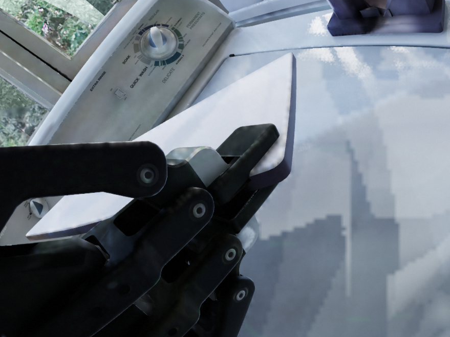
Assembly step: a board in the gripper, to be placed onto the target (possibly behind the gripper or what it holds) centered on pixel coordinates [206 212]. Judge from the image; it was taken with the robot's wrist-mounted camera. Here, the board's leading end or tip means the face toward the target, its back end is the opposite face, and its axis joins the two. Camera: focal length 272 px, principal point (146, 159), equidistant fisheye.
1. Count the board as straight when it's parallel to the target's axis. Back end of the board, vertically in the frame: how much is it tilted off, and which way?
16°, up
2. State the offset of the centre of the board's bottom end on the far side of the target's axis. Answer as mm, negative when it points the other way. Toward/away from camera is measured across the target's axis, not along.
5.6
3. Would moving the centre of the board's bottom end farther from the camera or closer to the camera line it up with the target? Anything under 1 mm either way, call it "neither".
closer
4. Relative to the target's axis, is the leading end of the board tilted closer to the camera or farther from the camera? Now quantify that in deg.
closer, 8 deg
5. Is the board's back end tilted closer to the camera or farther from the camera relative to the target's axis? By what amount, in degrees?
farther, 8 deg
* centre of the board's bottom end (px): (139, 165)
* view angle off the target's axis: 52 deg
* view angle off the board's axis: 78 deg
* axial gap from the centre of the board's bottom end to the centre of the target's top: 80.2 mm
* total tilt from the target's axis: 18 deg
